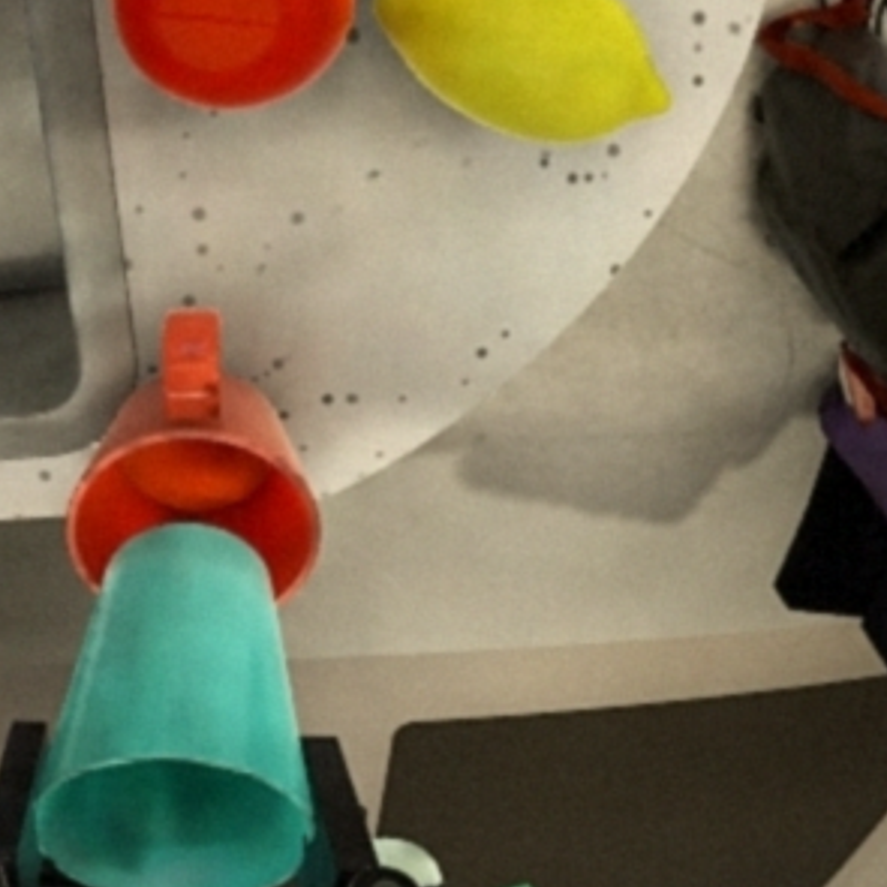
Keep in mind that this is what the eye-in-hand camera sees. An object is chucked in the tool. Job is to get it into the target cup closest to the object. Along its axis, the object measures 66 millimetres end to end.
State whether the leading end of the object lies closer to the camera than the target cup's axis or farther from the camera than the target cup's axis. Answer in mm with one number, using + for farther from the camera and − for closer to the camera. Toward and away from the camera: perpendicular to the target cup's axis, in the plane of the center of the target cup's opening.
5
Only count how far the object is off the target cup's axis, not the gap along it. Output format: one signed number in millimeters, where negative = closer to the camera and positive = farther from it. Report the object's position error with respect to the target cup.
5
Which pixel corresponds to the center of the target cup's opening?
(192, 540)
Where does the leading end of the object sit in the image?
(187, 586)
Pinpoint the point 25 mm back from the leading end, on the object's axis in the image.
(182, 669)
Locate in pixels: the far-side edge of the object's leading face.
(185, 644)
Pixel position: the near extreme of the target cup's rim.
(198, 439)
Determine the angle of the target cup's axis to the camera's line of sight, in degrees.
38.6
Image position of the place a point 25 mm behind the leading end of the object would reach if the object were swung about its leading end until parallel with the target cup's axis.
(183, 669)
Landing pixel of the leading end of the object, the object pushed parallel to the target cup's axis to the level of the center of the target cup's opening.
(189, 557)
